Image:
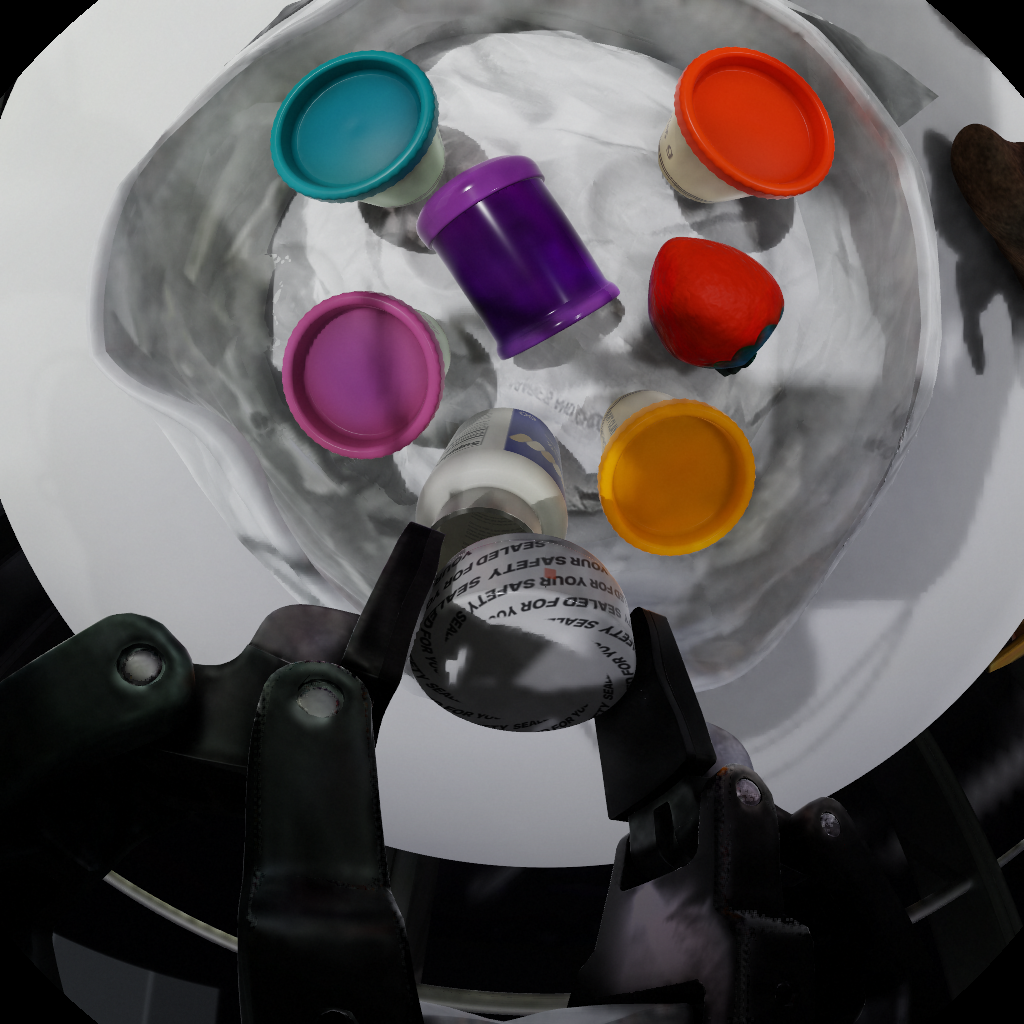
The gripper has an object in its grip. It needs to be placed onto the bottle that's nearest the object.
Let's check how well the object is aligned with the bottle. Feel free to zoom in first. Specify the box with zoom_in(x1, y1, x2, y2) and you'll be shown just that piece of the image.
zoom_in(350, 360, 740, 750)
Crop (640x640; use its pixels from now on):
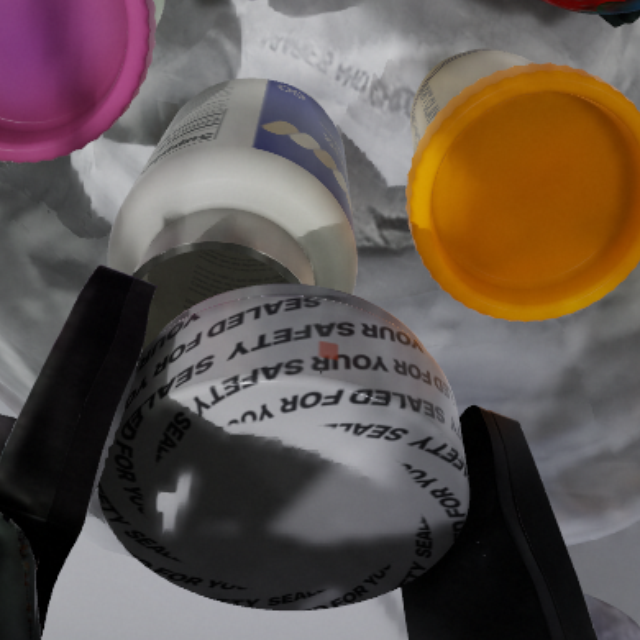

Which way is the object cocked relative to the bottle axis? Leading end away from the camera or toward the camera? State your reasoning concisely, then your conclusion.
Leading end at (288, 406)
10 mm back along its center line: (284, 467)
If it were straight, that would be at (285, 462)
The difference has a component of 5.8 px away from the camera
At about 6.51 px/mm, that's 5.8 / 6.51 = 0.9 mm
Its tail end leans asin(0.9 / 10) = 5° that way, so its leading end points toward the camera
=> toward

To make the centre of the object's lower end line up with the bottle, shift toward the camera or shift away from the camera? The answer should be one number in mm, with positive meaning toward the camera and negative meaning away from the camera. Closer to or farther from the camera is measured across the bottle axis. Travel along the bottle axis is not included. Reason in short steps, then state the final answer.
Leading end at (288, 406), bottle at (216, 336)
Gap along the axis ≈ 26.4 mm
Pushed straight on, it lands at (293, 298)
Its miss has a component of 47.3 px toward the camera
Scale that way ≈ 5.48 px/mm
Offset = 47.3 / 5.48 = 8.6 mm
=> -8.6
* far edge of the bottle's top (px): (209, 416)
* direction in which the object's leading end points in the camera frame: [0.06, -0.52, 0.85]
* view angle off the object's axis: 44°
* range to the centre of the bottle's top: 11.8 cm
